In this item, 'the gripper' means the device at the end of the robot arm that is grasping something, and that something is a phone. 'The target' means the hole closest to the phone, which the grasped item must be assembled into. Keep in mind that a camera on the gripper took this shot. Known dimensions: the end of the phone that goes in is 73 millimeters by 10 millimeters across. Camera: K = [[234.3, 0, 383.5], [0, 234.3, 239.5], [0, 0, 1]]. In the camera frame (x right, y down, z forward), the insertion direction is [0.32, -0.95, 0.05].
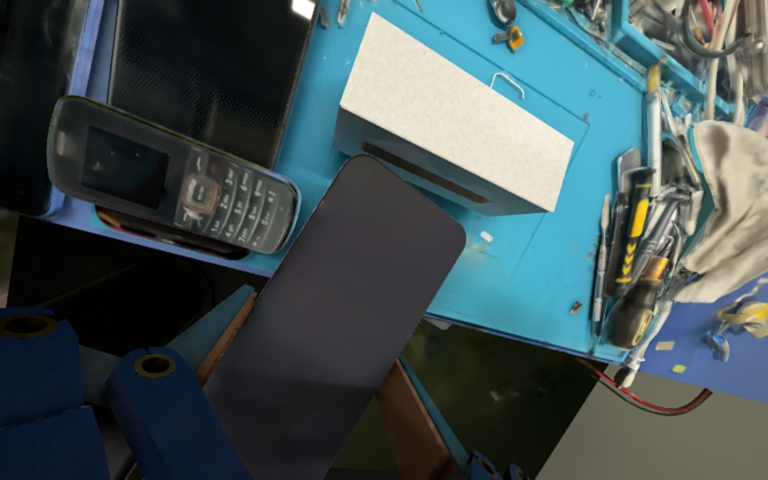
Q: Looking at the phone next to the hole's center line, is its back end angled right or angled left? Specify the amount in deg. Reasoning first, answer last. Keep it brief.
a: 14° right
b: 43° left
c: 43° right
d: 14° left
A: Leading end at [418, 193]
50 mm back along its center line: [363, 281]
If it were straight, that would be at [385, 292]
The difference has a component of 24.6 px left
At about 2.1 px/mm, that's 24.6 / 2.1 = 11.7 mm
Its back end leans asin(11.7 / 50) = 14° that way, so its leading end points right
So: d
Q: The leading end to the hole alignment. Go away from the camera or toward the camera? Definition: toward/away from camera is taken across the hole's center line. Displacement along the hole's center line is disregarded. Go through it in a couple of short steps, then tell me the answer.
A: Leading end at [418, 193], hole at [429, 176]
Gap along the axis ≈ 11.5 mm
Pushed straight in, it lands at [425, 171]
Its miss has a component of 4.0 px toward the camera
Scale that way ≈ 0.76 px/mm
Offset = 4.0 / 0.76 = 5.3 mm
So: away
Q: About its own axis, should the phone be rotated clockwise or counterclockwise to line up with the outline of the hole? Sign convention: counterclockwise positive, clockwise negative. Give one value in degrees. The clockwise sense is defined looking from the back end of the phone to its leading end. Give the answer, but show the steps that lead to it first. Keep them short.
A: Across its leading end, its midline runs from [365, 152] to [462, 227]
Matched to the hole, that would run from [364, 153] to [464, 227]
So it's rolled about 4° clockwise
So: 4
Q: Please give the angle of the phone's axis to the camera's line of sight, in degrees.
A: 75°
